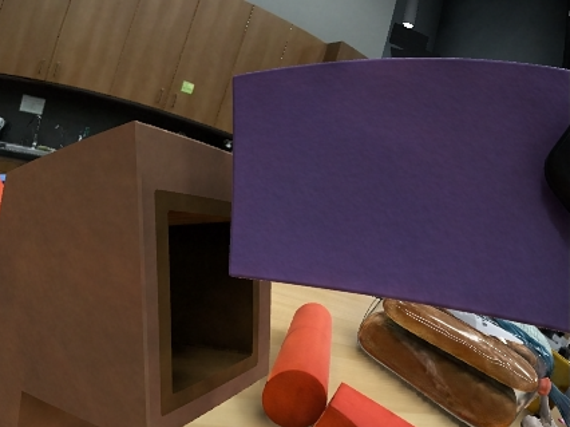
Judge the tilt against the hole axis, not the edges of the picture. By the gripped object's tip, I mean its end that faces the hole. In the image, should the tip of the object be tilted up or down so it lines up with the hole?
down

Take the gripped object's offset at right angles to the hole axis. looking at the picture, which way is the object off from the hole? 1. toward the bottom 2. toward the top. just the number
2

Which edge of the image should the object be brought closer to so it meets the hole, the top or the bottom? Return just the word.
bottom
